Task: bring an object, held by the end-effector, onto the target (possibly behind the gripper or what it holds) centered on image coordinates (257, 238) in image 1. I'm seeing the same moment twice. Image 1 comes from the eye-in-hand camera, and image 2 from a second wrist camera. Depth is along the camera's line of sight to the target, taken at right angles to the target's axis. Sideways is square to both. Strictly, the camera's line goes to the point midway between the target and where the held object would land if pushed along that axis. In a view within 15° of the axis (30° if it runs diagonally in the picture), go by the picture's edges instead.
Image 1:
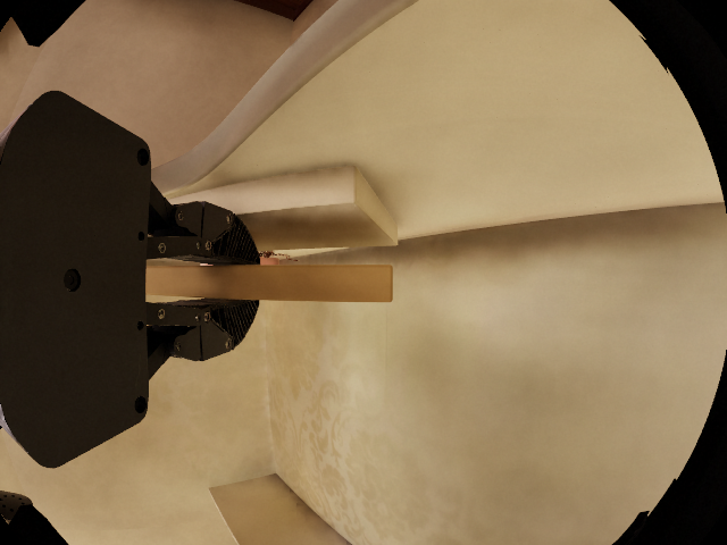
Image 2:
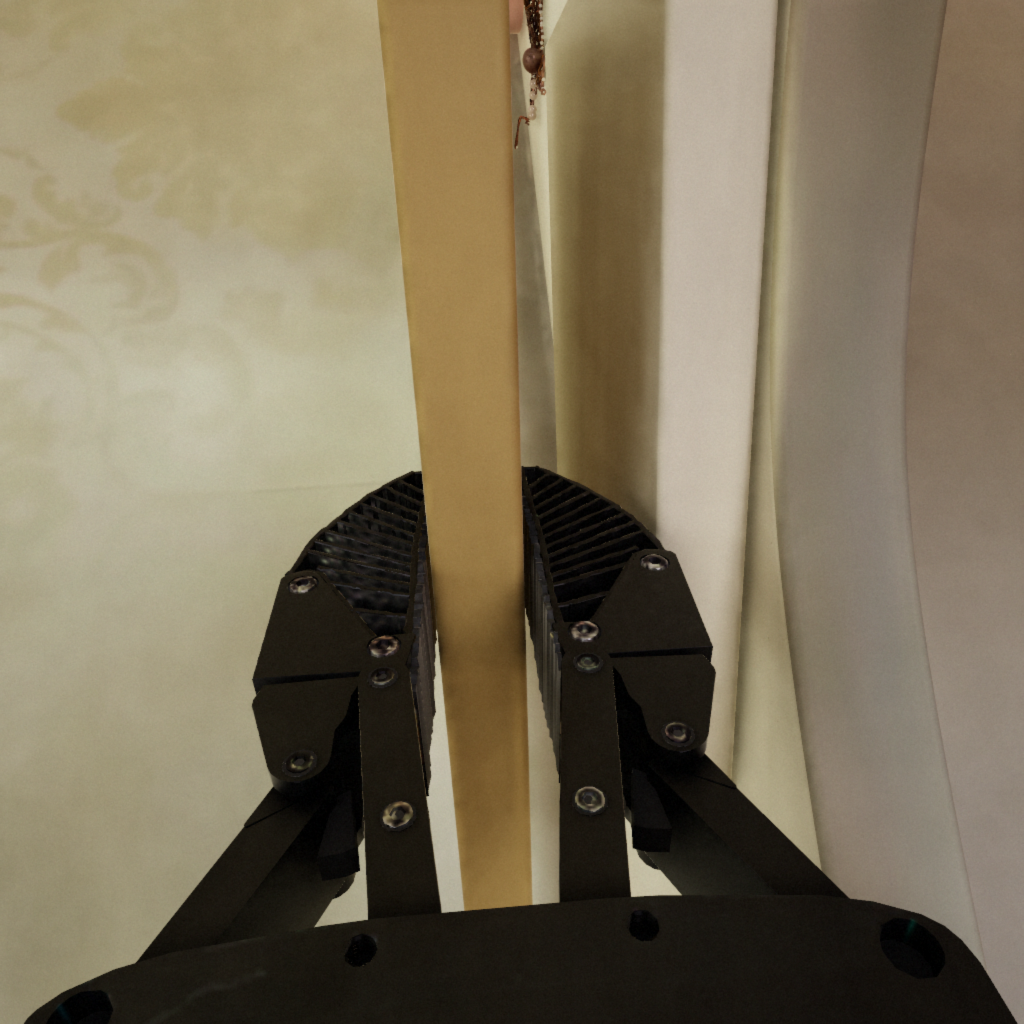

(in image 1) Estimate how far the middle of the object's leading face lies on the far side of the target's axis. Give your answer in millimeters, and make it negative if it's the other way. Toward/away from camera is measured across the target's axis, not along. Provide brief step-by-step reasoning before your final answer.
Image 1: leading end at (258, 270), target at (257, 238)
Image 2: leading end at (501, 439), target at (588, 388)
Let g be the gap along the axis, d the offset away from image 1's camera, and s the offset to the right in image 1
s ≈ 2.0 mm
In image 1 it looks 24.7 mm out along the axis: 0.99 g + 0.16 d = 24.7
In image 2 it looks 12.8 mm across the axis (down is positive): -0.7 d + 0.71 s = 12.8
Solving: g = 27.6 mm, d = -16.3 mm
Answer: -16.3
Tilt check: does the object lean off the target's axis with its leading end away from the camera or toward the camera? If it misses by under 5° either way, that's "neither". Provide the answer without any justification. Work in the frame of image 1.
neither
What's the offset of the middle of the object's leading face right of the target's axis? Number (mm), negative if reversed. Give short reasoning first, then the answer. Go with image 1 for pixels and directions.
Leading end at (258, 270), target at (257, 238)
Gap along the axis ≈ 27.5 mm
Pushed straight on, it lands at (259, 235)
Its miss has a component of 2.4 px right
Scale that way ≈ 1.2 px/mm
Offset = 2.4 / 1.2 = 2.0 mm
Answer: 2.0
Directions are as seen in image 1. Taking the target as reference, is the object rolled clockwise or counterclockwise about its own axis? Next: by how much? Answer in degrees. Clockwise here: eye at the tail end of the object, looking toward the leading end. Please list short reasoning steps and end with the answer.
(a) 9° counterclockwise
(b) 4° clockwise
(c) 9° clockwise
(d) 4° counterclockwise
Across its leading end, its midline runs from (163, 270) to (391, 270)
Matched to the target, that would run from (174, 271) to (389, 269)
So it's rolled about 9° clockwise
Answer: c
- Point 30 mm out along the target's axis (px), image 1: (256, 274)
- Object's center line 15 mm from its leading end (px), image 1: (258, 289)
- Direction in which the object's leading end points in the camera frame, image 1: [0.00, -1.00, 0.03]
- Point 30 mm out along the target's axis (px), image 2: (488, 395)
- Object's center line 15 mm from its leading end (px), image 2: (449, 442)
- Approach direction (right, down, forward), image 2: [1.00, -0.07, 0.06]
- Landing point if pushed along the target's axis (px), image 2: (596, 432)
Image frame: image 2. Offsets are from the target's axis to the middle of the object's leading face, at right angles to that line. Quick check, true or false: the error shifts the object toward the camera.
True
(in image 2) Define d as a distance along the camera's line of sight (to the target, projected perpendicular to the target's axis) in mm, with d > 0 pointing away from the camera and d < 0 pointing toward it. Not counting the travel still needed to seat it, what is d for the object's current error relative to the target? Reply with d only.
-9.7
